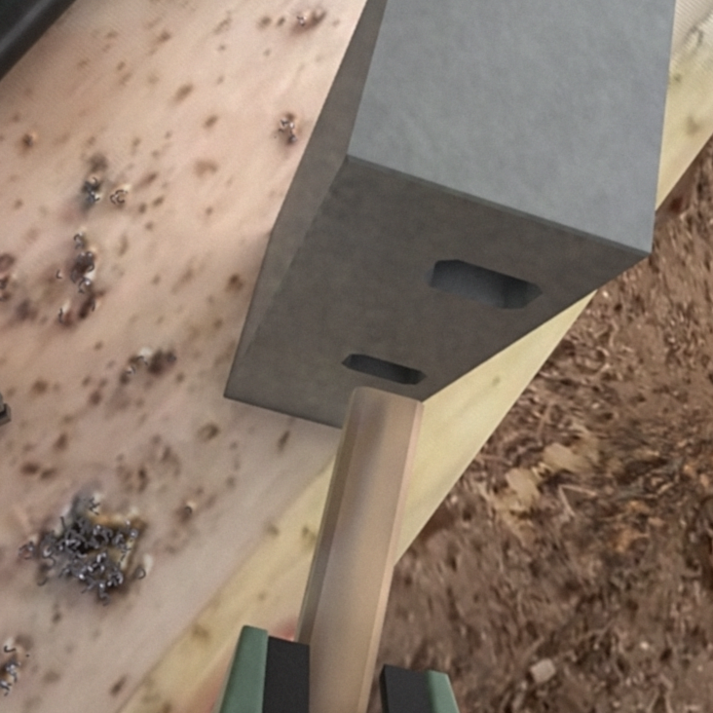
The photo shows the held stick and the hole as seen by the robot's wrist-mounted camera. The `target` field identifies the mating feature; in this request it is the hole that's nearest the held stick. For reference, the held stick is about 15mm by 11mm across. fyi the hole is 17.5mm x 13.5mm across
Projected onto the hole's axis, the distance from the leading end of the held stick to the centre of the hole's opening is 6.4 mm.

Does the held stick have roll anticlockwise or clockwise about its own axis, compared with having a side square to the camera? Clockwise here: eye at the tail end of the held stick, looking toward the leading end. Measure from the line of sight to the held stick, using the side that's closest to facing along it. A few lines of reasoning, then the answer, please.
Across its leading end, its midline runs from (353, 391) to (420, 409)
Square to the camera, that would run from (352, 393) to (421, 408)
So it's rolled about 9° clockwise
So: Clockwise
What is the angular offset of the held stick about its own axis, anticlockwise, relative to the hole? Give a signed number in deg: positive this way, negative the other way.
+3
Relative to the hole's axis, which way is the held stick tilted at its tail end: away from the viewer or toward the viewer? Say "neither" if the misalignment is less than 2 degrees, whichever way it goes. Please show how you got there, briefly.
If it were straight, the held stick would be seen about 76° from end-on
It's seen about 72° from end-on
Its tail end leans 76 - 72 = 4° toward the viewer, so its leading end points away from the viewer
So: Toward
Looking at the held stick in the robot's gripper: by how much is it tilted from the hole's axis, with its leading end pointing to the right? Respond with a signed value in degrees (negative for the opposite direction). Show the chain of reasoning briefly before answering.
Leading end at (386, 400)
50 mm back along its center line: (333, 653)
If it were straight, that would be at (332, 653)
The difference has a component of 1.0 px to the right
At about 5.31 px/mm, that's 1.0 / 5.31 = 0.2 mm
Its tail end leans asin(0.2 / 50) = 0° that way
So: 0
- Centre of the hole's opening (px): (383, 369)
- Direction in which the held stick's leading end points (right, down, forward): [0.20, -0.86, 0.47]
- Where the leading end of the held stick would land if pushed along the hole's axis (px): (393, 371)
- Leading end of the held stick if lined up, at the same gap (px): (377, 398)
